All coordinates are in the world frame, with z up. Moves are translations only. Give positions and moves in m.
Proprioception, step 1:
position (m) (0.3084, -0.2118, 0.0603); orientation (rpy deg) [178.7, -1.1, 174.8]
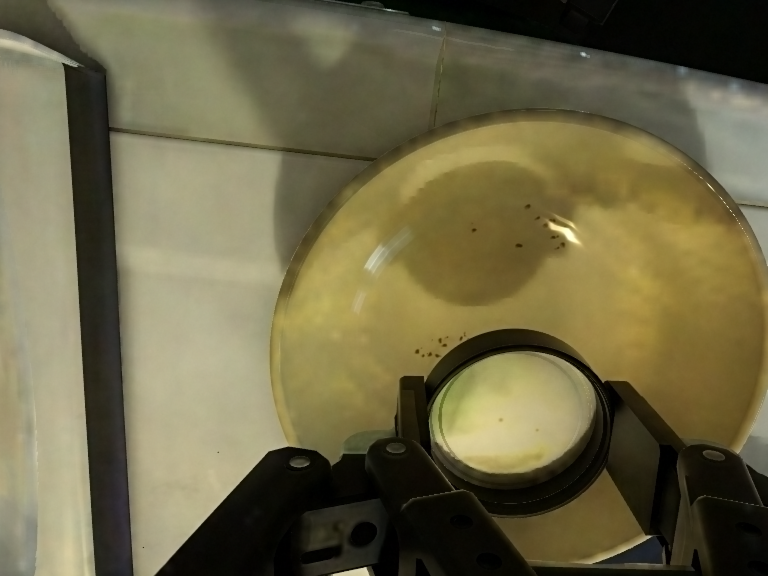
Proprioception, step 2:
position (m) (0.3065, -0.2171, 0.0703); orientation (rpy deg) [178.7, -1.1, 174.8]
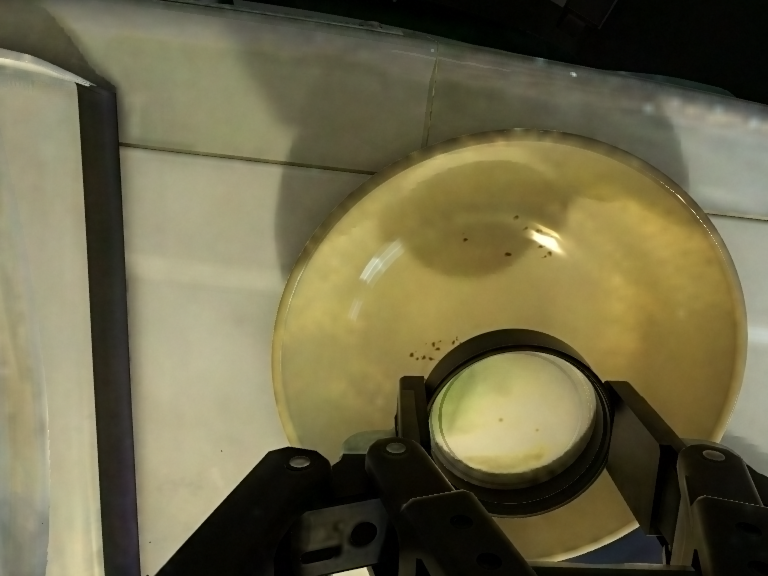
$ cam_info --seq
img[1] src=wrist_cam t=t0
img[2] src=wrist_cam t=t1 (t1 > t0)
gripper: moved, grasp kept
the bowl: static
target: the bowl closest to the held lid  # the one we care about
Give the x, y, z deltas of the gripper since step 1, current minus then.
(-0.0019, -0.0053, 0.0100)
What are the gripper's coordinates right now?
(0.3065, -0.2171, 0.0703)
